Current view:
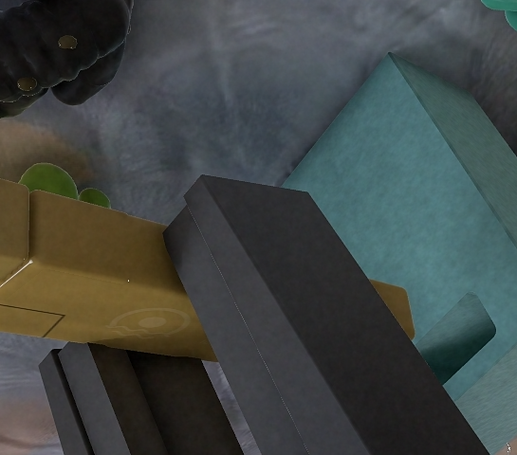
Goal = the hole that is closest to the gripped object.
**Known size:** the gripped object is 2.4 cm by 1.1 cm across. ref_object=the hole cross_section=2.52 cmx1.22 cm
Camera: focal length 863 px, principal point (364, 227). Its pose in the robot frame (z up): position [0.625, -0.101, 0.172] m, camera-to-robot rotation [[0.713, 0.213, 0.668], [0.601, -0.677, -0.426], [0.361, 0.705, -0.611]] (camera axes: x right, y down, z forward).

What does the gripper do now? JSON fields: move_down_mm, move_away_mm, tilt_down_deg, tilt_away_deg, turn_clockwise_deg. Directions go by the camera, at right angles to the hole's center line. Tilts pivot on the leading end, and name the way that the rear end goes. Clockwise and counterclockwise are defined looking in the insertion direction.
{"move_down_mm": -0.4, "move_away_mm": 0.2, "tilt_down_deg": 1, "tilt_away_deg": 2, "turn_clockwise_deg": -18}
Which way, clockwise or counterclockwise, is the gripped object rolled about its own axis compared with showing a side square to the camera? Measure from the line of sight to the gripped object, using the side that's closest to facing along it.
counterclockwise
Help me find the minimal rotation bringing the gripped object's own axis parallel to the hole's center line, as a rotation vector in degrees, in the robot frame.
[0, -1, 2]
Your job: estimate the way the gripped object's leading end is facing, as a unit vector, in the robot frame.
[1.00, -0.03, -0.02]
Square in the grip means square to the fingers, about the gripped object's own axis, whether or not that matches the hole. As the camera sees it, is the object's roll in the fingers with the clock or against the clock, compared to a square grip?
with the clock
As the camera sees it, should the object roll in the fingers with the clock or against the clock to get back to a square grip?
against the clock
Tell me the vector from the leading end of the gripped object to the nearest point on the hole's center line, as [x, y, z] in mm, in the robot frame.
[0.0, 0.1, -0.4]
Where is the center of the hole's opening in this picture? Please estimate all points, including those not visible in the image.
(446, 347)
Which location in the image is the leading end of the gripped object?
(369, 334)
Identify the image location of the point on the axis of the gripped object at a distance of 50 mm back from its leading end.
(148, 290)
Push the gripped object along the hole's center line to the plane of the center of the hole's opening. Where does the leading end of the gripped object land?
(447, 349)
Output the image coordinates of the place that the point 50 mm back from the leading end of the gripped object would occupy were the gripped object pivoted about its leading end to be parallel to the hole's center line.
(142, 293)
